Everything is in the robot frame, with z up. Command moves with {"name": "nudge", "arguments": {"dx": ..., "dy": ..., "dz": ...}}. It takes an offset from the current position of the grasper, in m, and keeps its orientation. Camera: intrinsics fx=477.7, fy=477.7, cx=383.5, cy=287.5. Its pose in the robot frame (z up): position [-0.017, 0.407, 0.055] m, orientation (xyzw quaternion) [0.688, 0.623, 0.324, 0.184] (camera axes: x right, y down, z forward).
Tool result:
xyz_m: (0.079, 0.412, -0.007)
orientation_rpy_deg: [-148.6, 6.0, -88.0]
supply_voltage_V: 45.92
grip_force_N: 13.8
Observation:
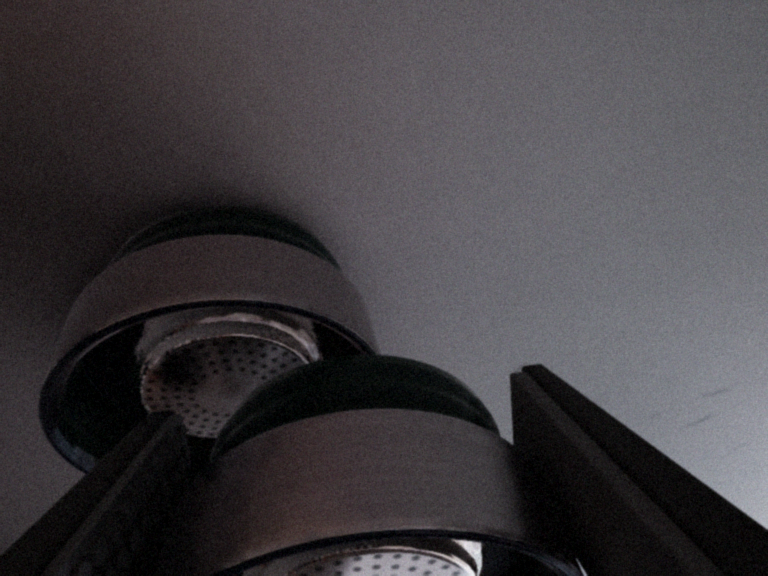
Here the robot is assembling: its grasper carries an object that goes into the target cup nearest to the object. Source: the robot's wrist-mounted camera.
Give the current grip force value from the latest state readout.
13.8 N
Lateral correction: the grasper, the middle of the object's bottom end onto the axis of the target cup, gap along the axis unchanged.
{"name": "nudge", "arguments": {"dx": -0.009, "dy": -0.025, "dz": 0.000}}
